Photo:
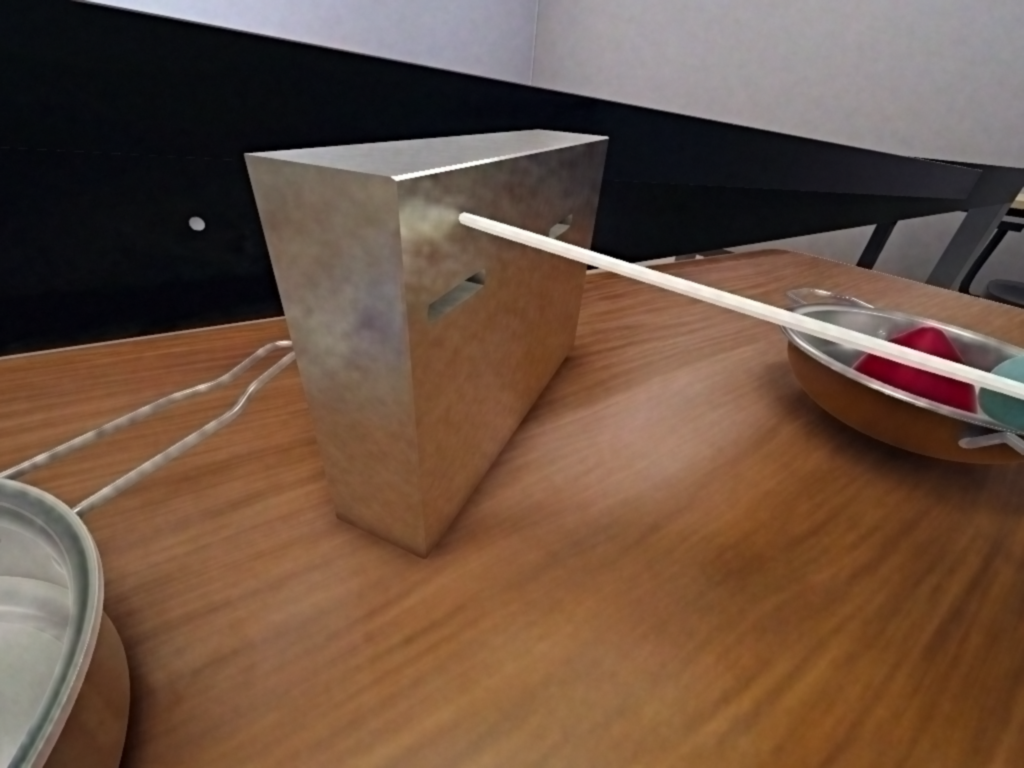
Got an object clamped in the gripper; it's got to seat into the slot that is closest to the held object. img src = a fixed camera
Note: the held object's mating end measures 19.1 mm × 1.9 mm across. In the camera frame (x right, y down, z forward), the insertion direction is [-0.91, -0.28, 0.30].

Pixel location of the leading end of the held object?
(460, 217)

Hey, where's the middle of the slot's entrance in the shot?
(459, 294)

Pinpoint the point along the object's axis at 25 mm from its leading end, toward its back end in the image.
(606, 265)

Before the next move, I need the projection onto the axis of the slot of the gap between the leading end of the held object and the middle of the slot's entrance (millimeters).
1.1 mm

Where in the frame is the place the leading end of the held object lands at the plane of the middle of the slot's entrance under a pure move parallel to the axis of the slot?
(454, 216)

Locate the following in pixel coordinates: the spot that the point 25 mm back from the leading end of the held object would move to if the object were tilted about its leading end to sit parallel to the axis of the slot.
(610, 244)

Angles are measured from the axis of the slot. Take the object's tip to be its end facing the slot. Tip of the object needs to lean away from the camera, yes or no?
Yes

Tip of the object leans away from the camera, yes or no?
No

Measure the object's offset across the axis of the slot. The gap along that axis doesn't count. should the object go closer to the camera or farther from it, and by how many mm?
farther from the camera, 6.3 mm

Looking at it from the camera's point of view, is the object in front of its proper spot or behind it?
front

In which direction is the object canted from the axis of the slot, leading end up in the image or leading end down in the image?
up

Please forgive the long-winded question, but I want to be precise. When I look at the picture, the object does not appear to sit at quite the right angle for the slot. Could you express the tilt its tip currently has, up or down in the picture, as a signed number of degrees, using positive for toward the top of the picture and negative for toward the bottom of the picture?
+6°

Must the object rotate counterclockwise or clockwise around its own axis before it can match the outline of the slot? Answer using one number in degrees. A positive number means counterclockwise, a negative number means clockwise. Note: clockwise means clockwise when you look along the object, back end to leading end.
19

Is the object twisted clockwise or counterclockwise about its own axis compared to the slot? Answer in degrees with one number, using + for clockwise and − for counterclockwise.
19
